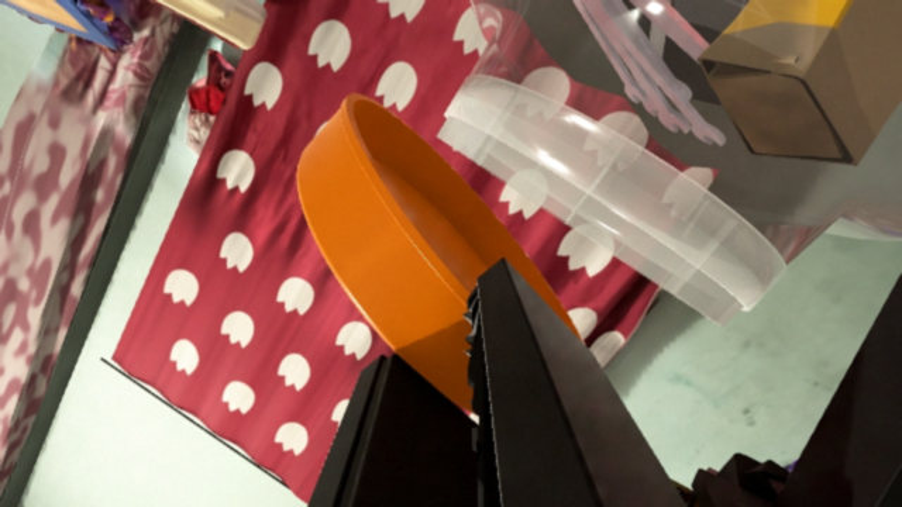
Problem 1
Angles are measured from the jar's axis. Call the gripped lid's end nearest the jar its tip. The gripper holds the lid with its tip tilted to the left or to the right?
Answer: The tip is tilted to the right.
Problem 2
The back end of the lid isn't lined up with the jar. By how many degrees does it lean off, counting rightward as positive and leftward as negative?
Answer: -16°
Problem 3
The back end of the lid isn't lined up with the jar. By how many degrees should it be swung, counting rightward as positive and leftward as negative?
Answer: +16°
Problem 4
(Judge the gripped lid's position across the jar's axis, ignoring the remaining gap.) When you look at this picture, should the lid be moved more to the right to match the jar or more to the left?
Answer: right
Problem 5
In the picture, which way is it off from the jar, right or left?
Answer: left
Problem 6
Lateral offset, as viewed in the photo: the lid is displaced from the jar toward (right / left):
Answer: Left
